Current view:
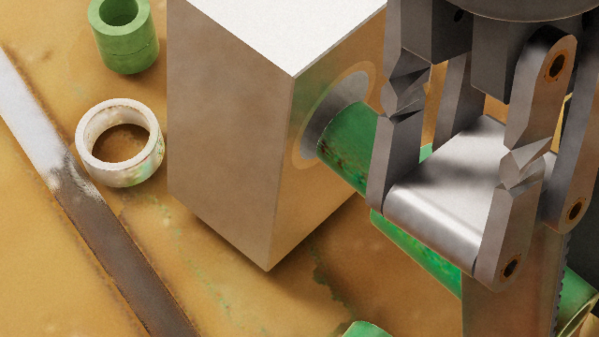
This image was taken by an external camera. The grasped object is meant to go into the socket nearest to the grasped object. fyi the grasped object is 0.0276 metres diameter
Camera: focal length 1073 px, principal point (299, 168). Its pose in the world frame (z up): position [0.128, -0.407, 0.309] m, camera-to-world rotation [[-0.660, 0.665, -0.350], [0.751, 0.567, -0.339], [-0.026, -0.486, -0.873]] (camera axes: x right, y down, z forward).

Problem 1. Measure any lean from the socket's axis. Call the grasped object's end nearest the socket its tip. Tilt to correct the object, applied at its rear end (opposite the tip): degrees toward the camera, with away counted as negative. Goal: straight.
-3.8°

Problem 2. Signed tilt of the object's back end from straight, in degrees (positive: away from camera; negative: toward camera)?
-3.8°

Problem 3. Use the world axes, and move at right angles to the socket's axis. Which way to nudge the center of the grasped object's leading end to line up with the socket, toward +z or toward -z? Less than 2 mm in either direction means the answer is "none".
+z

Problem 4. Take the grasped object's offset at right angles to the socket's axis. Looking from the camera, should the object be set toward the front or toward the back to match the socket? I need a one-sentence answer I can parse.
It should be set toward the front.

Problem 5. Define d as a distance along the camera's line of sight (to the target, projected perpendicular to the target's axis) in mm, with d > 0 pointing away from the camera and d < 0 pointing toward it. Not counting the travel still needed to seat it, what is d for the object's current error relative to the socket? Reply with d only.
4

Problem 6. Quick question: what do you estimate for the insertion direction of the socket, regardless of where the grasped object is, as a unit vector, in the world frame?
[0.00, -1.00, 0.00]

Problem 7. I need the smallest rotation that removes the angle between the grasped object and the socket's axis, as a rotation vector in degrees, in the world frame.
[-2, 0, 5]

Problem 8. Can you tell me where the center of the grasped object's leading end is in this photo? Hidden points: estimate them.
(341, 130)

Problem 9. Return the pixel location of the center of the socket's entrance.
(334, 115)

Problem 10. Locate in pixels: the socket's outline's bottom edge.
(303, 159)

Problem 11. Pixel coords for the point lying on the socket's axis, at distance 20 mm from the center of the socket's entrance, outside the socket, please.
(392, 157)

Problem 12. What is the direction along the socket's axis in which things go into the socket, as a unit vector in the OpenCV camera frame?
[-0.75, -0.57, 0.34]

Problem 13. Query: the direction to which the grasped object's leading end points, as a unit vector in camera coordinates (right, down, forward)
[-0.69, -0.60, 0.40]

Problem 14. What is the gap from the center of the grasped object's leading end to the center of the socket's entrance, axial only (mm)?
3 mm

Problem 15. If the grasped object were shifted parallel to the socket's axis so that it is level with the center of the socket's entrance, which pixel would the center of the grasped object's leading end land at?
(334, 124)

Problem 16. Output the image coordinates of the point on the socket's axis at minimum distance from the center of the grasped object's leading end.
(342, 121)
